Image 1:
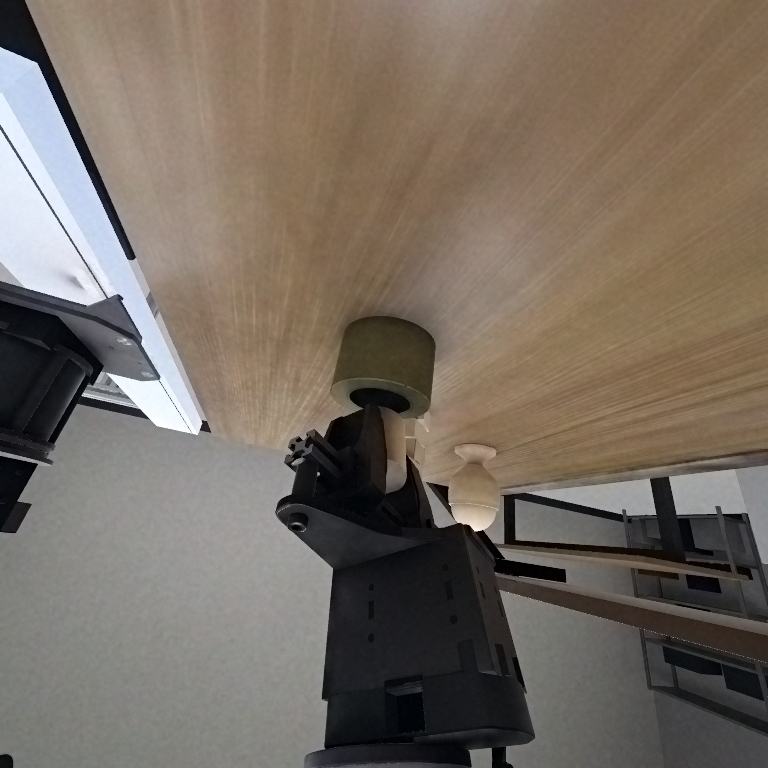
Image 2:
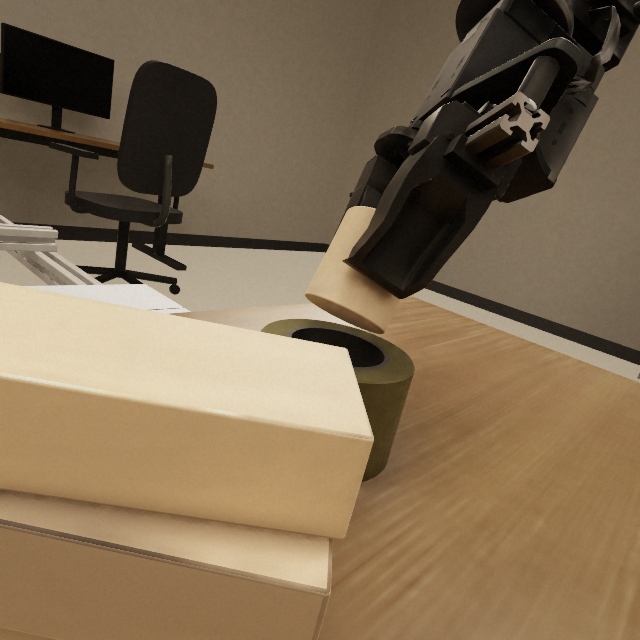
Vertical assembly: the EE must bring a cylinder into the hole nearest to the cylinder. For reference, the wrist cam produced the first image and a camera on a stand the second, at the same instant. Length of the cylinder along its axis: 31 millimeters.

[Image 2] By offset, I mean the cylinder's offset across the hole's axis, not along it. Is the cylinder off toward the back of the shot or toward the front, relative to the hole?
Toward the front

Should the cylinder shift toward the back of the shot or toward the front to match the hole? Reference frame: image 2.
Toward the back

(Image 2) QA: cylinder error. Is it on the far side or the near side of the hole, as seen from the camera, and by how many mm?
Near side, 4.1 mm

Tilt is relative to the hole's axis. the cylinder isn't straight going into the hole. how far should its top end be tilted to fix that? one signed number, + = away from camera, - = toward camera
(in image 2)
-23°

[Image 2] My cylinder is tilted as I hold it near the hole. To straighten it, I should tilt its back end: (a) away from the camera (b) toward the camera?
b

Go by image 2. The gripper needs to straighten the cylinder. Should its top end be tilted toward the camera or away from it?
toward

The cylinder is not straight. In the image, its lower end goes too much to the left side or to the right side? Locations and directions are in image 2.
left

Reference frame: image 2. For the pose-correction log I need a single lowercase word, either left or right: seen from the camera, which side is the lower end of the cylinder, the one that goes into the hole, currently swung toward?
left

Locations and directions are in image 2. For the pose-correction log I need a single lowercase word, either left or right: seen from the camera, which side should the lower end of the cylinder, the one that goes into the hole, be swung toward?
right
